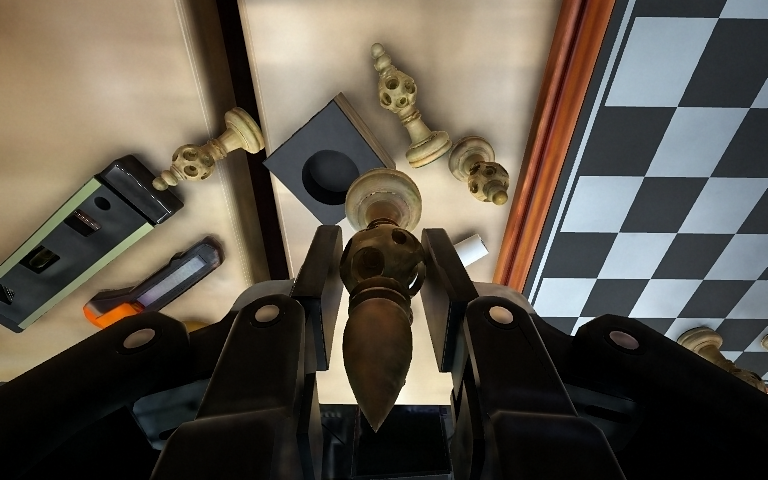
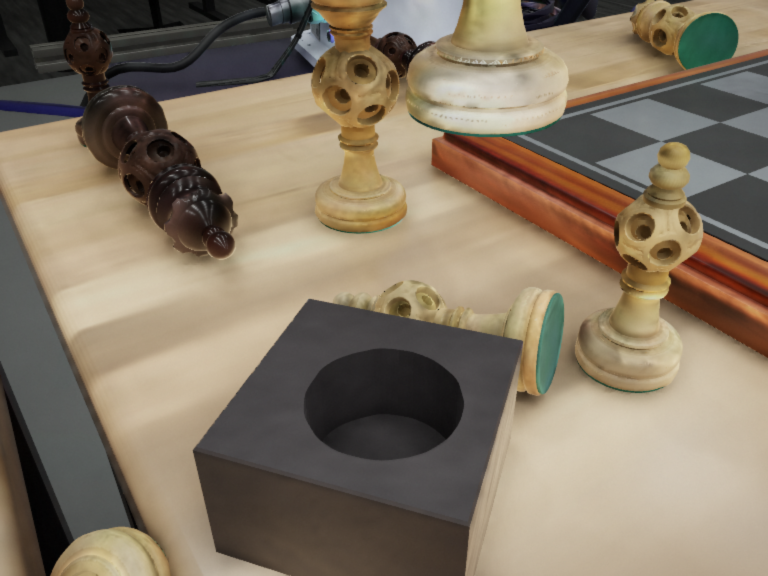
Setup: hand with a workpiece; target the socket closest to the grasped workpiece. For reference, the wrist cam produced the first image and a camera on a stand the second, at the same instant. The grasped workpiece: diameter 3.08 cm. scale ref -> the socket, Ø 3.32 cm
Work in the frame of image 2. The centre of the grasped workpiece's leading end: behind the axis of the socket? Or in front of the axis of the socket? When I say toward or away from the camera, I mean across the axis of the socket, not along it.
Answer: behind
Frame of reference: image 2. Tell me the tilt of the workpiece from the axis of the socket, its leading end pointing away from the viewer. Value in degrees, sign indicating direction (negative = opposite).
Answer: 0
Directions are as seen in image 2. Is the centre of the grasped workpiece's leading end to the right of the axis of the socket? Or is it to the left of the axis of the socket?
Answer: right
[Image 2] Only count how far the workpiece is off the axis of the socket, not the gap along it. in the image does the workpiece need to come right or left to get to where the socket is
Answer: left
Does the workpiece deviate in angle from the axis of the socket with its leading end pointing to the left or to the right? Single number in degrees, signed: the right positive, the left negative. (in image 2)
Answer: 0
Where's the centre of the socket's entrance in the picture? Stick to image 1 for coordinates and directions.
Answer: (331, 178)
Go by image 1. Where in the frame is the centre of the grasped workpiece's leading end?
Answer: (383, 202)
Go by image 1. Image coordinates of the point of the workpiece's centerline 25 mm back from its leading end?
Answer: (383, 233)
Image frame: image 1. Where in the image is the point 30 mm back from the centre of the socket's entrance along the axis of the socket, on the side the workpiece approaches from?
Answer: (322, 200)
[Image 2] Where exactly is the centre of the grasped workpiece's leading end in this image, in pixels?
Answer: (483, 108)
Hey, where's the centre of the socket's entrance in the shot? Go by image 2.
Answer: (383, 399)
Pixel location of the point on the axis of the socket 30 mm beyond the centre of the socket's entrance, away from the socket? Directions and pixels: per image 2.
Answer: (382, 277)
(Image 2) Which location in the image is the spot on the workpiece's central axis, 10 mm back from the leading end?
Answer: (487, 56)
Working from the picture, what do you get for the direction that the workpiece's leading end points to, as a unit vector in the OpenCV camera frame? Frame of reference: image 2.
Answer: [0.01, 0.83, 0.55]
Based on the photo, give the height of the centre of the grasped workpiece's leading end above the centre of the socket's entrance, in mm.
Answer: 53.0 mm
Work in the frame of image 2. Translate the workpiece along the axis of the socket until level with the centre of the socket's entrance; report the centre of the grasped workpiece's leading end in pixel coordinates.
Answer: (467, 326)
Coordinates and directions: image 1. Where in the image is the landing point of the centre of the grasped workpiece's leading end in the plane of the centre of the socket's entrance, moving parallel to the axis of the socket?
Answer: (383, 162)
